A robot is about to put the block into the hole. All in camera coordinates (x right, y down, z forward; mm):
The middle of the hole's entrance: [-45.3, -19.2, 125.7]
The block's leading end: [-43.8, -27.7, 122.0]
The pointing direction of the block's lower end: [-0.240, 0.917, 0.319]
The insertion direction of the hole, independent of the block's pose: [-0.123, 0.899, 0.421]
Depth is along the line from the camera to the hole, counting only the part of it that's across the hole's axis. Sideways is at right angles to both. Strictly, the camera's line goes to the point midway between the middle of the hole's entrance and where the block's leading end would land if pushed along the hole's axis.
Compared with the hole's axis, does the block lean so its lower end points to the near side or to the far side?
near side

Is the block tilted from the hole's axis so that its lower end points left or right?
left

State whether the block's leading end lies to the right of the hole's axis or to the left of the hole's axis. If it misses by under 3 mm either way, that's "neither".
neither
